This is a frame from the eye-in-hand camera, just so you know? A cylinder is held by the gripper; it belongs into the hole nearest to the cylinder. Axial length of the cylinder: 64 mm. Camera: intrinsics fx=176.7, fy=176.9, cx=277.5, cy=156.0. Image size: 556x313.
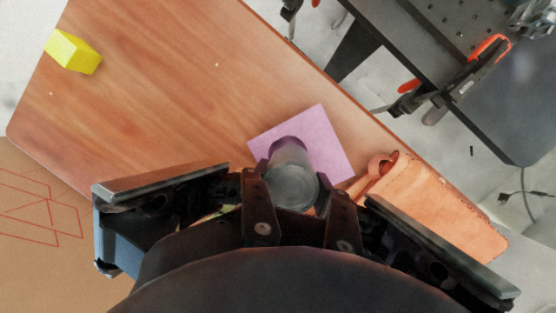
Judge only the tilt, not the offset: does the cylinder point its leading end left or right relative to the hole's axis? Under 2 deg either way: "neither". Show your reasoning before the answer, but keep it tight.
Leading end at (290,163)
50 mm back along its center line: (290,182)
If it were straight, that would be at (291,175)
The difference has a component of 1.1 px left
At about 1.25 px/mm, that's 1.1 / 1.25 = 0.9 mm
Its tail end leans asin(0.9 / 50) = 1° that way, so its leading end points right
Final answer: neither

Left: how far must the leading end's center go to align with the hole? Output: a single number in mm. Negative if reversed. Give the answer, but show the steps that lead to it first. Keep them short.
Leading end at (290,163), hole at (287,155)
Gap along the axis ≈ 6.9 mm
Pushed straight in, it lands at (290,161)
Its miss has a component of 2.5 px right
Scale that way ≈ 0.9 px/mm
Offset = 2.5 / 0.9 = 2.8 mm
Final answer: 2.8

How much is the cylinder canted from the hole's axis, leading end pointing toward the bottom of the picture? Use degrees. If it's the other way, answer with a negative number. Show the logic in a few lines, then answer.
Leading end at (290,163)
50 mm back along its center line: (290,182)
If it were straight, that would be at (291,175)
The difference has a component of 6.4 px toward the bottom of the picture
At about 1.2 px/mm, that's 6.4 / 1.2 = 5.3 mm
Its tail end leans asin(5.3 / 50) = 6° that way, so its leading end points toward the top of the picture
Final answer: -6

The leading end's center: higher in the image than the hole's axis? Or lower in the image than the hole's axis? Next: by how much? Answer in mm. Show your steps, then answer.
Leading end at (290,163), hole at (287,155)
Gap along the axis ≈ 6.9 mm
Pushed straight in, it lands at (290,161)
Its miss has a component of 6.7 px toward the bottom of the picture
Scale that way ≈ 0.89 px/mm
Offset = 6.7 / 0.89 = 7.5 mm
Final answer: 7.5 mm lower
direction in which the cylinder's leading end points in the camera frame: [0.07, -0.27, 0.96]
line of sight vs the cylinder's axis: 18 deg
